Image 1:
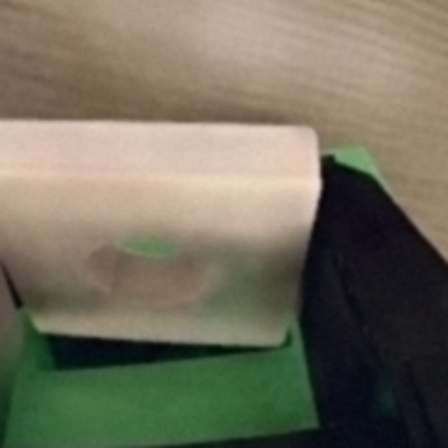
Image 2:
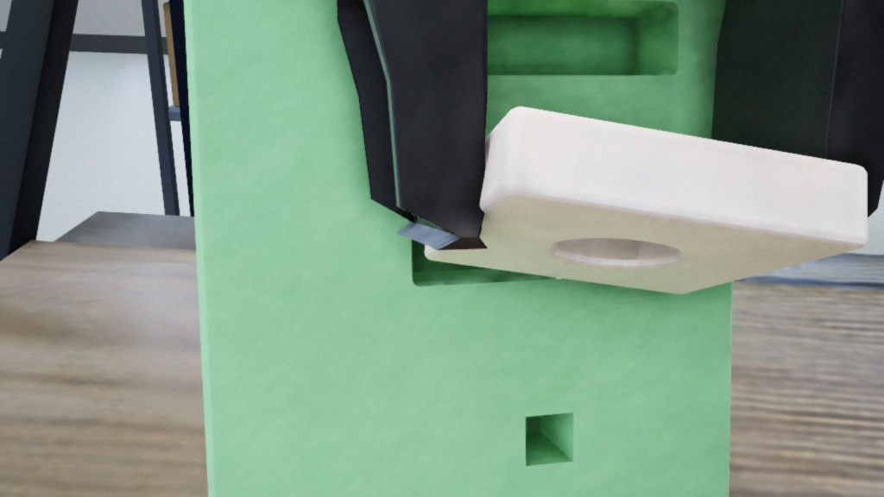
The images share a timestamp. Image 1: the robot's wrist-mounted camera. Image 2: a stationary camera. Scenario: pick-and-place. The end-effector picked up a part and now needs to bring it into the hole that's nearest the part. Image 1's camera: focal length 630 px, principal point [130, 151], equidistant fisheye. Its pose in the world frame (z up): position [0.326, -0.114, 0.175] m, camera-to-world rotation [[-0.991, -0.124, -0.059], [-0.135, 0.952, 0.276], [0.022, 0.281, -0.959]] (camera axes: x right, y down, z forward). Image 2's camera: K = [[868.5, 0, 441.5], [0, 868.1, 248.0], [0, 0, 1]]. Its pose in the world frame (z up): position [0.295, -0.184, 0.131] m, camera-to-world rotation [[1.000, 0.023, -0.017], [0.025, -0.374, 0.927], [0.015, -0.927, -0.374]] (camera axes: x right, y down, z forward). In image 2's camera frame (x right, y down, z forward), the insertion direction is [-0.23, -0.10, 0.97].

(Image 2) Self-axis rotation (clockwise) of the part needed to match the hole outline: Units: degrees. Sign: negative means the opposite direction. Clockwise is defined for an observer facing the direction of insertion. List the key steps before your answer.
Across its leading end, its midline runs from [556, 278] to [560, 218]
Matched to the hole, that would run from [561, 279] to [555, 217]
So it's rolled about 10° clockwise
So: -10
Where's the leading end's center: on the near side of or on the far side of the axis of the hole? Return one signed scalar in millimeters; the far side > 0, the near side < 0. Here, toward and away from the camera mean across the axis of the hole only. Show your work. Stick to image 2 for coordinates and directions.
Image 2: leading end at [558, 248], hole at [548, 243]
Image 1: leading end at [159, 318], hole at [161, 336]
Let g be the gap along the axis, d the offset away from image 2's camera, and s the offset downward in image 2
s ≈ 0.3 mm
In image 2 it looks 1.7 mm out along the axis: 0.36 g + 0.93 d = 1.7
In image 1 it looks 3.2 mm out along the axis: 0.65 g + 0.24 d + 0.72 s = 3.2
Solving: g = 4.6 mm, d = 0.1 mm
So: 0.1
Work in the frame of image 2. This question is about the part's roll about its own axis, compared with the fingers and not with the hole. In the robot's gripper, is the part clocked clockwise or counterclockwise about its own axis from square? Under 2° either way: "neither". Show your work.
Across its leading end, its midline runs from [556, 278] to [560, 218]
Square in the fingers, that would run from [561, 279] to [555, 217]
So it's rolled about 10° clockwise
So: clockwise
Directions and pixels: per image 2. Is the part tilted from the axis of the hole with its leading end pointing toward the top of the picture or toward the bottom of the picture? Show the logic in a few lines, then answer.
Leading end at [558, 248]
30 mm back along its center line: [643, 206]
If it were straight, that would be at [645, 272]
The difference has a component of 63.8 px toward the top of the picture
At about 8.13 px/mm, that's 63.8 / 8.13 = 7.8 mm
Its back end leans asin(7.8 / 30) = 15° that way, so its leading end points toward the bottom of the picture
So: down
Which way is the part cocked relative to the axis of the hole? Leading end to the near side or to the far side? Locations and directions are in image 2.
far side
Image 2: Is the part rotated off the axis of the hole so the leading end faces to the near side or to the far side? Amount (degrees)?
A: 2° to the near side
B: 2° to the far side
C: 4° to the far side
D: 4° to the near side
C
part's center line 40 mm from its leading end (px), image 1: [136, 170]
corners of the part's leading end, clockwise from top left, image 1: [46, 286], [283, 298], [283, 349], [35, 334]
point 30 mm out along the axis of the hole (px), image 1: [145, 203]
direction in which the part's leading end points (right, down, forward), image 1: [0.11, 0.66, 0.74]
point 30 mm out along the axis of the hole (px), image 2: [629, 265]
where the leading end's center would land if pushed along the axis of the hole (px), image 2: [548, 245]
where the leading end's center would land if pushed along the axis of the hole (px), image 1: [161, 335]
